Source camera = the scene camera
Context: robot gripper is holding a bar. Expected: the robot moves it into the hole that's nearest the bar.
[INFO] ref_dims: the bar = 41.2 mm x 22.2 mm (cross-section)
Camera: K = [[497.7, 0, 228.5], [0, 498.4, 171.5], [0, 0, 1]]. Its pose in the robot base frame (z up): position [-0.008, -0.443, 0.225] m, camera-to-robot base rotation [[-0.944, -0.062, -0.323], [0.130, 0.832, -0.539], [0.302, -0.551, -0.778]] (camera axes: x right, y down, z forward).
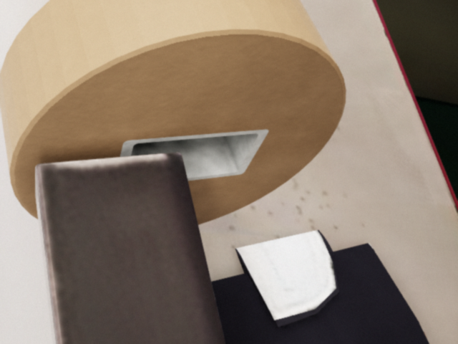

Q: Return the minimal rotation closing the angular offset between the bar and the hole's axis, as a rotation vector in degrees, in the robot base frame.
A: [9, 2, 2]

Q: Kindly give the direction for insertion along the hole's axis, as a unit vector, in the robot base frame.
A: [0.20, -0.98, 0.00]

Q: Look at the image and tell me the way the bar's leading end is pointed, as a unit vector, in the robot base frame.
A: [0.17, -0.97, 0.17]

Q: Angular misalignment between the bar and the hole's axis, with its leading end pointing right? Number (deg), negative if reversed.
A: 5

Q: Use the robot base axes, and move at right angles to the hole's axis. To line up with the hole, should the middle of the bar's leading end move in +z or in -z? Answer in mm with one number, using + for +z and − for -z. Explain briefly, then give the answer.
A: Move right ≈ 26.0 mm, along [-0.92, -0.19, 0.33]
Move away from the camera ≈ 11.9 mm, along [-0.32, -0.07, -0.94]
z: 26.0 × 0.33 + 11.9 × -0.94 = -2.6 mm
Answer: -2.6

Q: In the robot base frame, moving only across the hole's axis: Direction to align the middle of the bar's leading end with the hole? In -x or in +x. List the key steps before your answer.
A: Move right ≈ 26.0 mm, along [-0.92, -0.19, 0.33]
Move away from the camera ≈ 11.9 mm, along [-0.32, -0.07, -0.94]
x: 26.0 × -0.92 + 11.9 × -0.32 = -27.7 mm
Answer: -x

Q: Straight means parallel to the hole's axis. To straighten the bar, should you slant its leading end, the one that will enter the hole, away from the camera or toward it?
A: away

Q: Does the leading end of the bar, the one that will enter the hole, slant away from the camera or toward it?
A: toward

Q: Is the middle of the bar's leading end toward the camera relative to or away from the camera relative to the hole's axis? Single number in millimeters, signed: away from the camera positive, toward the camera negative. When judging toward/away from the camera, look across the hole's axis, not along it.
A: -11.9

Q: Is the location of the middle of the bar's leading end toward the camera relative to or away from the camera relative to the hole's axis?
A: Toward
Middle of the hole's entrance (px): (191, 159)
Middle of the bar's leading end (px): (107, 171)
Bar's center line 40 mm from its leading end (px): (131, 305)
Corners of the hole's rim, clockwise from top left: (134, 143), (259, 133), (236, 172), (122, 186)
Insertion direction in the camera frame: [-0.32, -0.83, 0.46]
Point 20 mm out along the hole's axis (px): (209, 211)
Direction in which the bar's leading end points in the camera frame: [-0.24, -0.91, 0.34]
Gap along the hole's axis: 2.9 mm
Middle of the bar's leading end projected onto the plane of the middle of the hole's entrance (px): (105, 163)
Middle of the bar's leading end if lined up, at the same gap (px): (193, 166)
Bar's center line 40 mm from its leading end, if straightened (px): (139, 297)
